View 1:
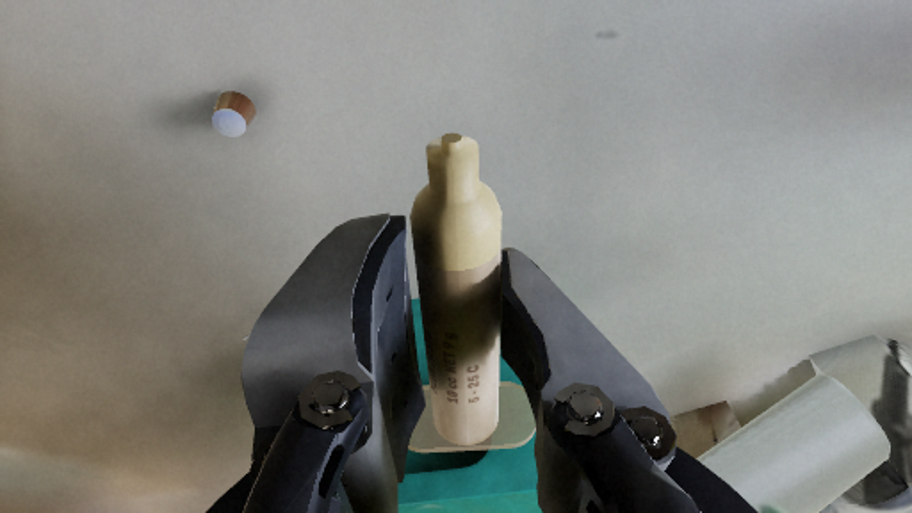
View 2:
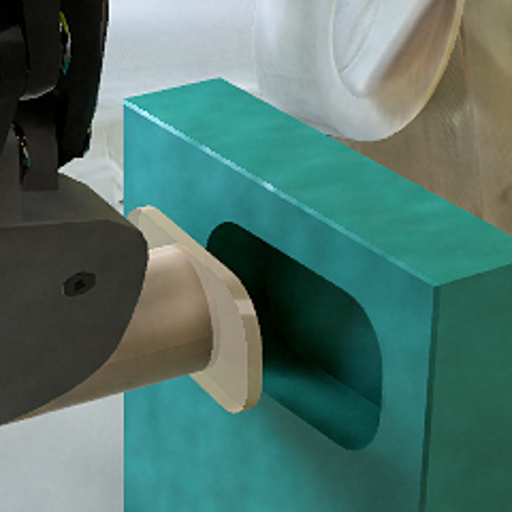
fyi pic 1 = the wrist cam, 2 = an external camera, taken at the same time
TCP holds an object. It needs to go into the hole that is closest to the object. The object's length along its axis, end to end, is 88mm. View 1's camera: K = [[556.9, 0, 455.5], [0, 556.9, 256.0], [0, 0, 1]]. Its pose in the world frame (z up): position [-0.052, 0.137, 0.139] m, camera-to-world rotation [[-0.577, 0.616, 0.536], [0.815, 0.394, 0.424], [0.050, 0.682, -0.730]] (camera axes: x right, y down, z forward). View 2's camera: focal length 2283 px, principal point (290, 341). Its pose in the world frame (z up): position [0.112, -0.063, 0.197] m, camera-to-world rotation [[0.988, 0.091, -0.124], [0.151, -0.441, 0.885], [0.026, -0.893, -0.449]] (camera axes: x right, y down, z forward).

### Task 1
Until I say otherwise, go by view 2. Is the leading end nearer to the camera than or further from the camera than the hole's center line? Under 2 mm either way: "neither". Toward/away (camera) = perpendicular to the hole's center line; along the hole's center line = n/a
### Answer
Further
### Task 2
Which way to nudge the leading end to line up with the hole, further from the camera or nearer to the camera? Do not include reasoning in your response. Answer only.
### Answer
Nearer
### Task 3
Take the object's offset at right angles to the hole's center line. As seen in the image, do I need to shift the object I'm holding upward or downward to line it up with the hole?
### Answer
downward
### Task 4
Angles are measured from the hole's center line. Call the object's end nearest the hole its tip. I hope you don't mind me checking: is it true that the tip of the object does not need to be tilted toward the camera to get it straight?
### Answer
Yes
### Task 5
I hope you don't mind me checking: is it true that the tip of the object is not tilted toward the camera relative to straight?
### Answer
No
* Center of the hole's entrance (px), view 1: (419, 434)
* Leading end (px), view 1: (466, 417)
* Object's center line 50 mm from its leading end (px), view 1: (459, 289)
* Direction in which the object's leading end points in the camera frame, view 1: [0.04, 0.76, 0.65]
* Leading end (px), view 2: (197, 305)
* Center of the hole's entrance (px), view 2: (288, 334)
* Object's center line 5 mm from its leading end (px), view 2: (165, 313)
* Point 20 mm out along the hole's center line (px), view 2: (167, 370)
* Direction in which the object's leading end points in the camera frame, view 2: [0.88, -0.24, 0.42]
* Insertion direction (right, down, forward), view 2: [0.81, -0.24, 0.53]
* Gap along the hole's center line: 5.5 mm
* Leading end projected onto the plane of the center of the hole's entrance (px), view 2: (229, 296)
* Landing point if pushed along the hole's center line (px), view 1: (468, 427)
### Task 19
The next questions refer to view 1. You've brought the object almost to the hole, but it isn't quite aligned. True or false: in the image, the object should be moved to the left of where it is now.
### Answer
True
